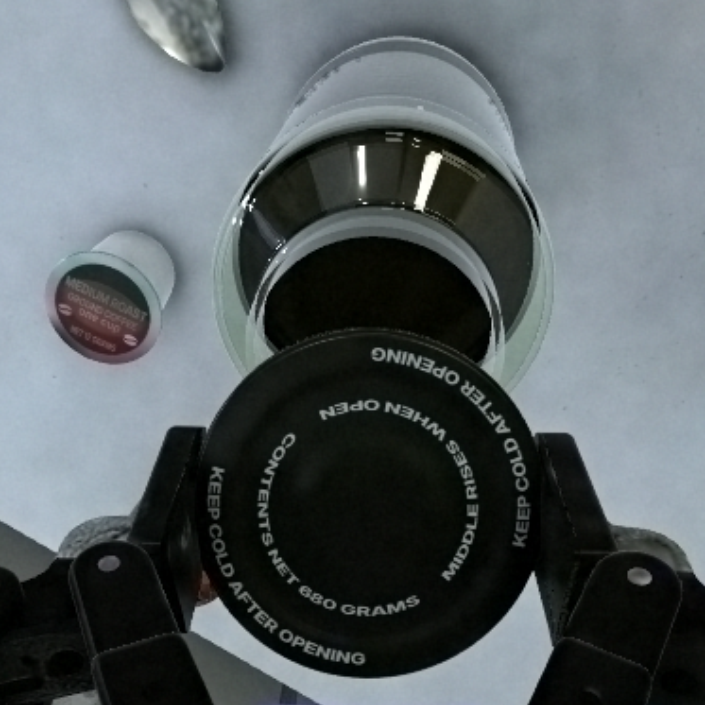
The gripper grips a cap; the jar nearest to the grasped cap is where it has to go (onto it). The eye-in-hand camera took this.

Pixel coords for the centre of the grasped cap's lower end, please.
[366, 501]

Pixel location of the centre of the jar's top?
[372, 356]

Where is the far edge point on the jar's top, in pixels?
[361, 463]

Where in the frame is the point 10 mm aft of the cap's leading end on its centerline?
[367, 511]

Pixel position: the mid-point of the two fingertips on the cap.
[366, 448]

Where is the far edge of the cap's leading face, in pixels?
[351, 664]

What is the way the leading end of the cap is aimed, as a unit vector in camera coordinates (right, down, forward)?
[0.04, -0.15, 0.99]

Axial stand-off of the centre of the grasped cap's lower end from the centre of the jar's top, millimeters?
42.2 mm

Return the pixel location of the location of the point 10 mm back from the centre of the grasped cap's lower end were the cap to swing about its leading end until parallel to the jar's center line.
[363, 533]

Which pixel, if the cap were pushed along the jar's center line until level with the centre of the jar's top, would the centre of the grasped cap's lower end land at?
[376, 396]

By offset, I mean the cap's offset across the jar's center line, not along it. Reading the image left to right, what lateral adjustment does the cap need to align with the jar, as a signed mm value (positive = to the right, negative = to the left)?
-1.9 mm

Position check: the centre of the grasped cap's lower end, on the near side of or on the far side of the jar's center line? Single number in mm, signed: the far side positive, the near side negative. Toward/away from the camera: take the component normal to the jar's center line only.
10.4

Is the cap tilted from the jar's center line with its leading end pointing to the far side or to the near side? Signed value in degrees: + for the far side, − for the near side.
27

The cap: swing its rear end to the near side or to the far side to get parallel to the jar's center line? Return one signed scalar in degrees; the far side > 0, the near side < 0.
27
